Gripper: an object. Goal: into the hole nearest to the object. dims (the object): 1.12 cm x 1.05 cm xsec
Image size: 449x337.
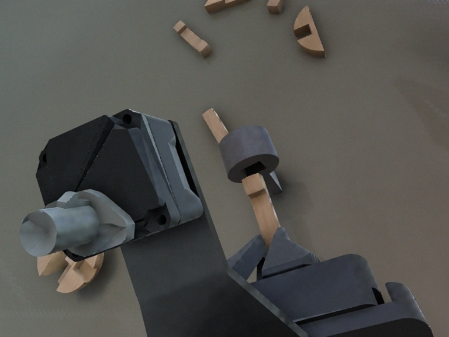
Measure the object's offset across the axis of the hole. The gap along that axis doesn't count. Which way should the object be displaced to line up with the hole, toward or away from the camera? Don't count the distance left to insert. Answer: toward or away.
away
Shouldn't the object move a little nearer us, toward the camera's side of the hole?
No
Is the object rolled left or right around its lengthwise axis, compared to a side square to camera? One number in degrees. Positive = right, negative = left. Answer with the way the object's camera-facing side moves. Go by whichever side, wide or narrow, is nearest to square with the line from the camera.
-12
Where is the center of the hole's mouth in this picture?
[253, 169]
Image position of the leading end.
[251, 176]
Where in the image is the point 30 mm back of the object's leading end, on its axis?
[267, 222]
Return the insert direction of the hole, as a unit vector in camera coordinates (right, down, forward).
[-0.27, -0.84, 0.48]
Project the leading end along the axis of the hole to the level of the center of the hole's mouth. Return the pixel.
[248, 168]
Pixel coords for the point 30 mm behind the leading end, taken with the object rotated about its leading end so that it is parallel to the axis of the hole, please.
[267, 220]
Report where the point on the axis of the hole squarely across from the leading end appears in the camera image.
[256, 177]
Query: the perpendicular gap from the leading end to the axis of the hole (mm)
4.8 mm
